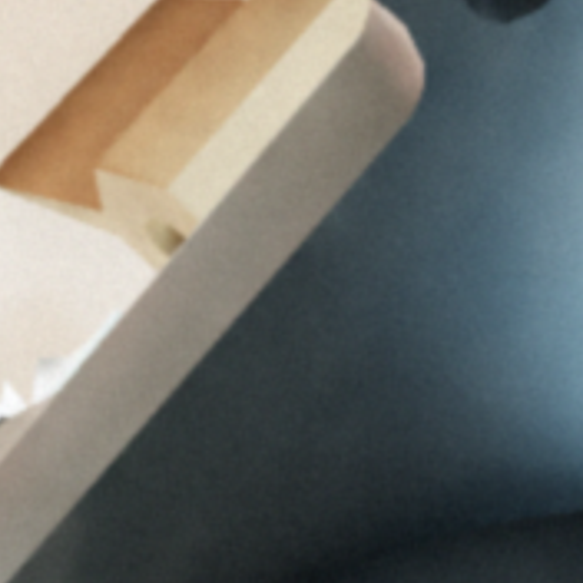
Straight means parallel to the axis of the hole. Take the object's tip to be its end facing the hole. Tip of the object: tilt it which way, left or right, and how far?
10° to the right
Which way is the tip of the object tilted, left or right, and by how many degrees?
Left, 10 degrees
